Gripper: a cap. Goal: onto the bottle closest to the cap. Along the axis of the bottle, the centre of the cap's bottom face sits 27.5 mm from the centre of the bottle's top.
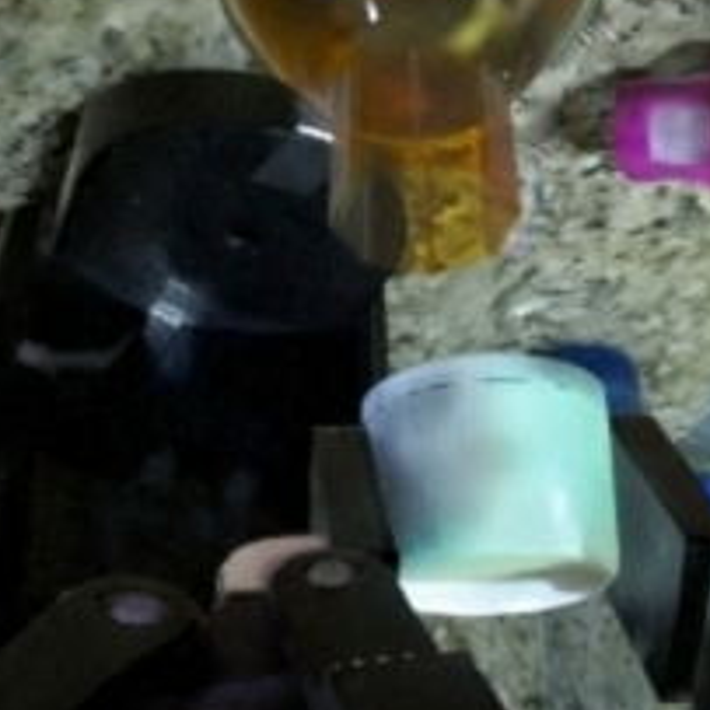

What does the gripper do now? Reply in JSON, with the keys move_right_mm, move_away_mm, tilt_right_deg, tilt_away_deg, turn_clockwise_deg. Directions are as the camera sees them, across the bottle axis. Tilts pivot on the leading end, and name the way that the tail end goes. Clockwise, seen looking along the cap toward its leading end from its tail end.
{"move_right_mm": -6.8, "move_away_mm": -4.4, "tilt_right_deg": 0, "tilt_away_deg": -8, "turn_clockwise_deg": 0}
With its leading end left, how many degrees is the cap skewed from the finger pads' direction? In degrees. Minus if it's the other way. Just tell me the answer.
-3
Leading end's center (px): (483, 403)
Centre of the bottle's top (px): (425, 219)
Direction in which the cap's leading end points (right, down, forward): [0.04, -0.88, 0.47]
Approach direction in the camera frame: [0.07, -0.81, 0.59]
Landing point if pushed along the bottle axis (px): (474, 236)
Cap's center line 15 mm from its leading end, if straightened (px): (487, 507)
